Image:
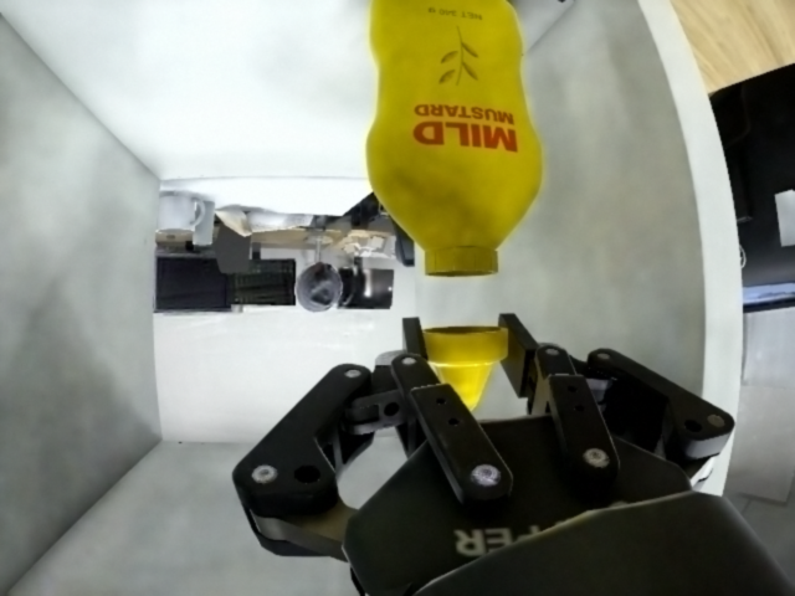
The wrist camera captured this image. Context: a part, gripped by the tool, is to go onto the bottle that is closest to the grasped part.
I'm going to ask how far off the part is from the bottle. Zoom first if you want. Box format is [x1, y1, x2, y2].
[350, 250, 530, 430]
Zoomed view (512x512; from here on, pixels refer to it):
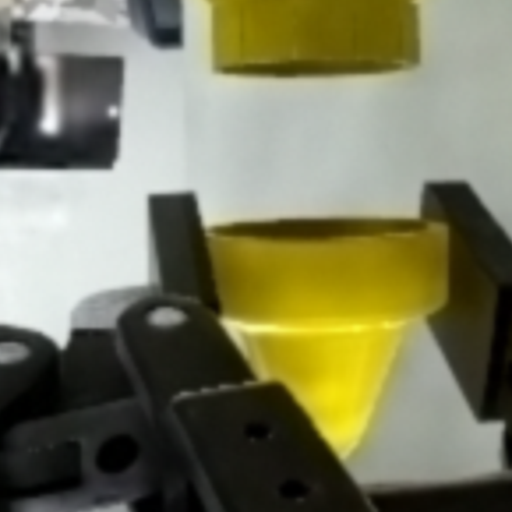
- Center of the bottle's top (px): (315, 69)
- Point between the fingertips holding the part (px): (306, 242)
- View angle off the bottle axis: 85°
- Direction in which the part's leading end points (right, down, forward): [-0.03, -1.00, 0.00]
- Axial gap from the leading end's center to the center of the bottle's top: 24.0 mm
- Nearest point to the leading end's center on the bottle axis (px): (318, 225)
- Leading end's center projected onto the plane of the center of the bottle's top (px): (315, 65)
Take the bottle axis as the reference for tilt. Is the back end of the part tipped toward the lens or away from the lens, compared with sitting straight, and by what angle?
Away from the lens, 2°
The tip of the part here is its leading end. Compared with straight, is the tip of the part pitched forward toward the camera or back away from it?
The tip is pitched forward toward the camera.
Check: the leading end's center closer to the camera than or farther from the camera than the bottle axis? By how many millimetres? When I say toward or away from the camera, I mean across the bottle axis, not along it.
Hard to tell from this view: somewhere between 21.0 mm closer and 4.0 mm farther. I'd look again from closer, or from another side.
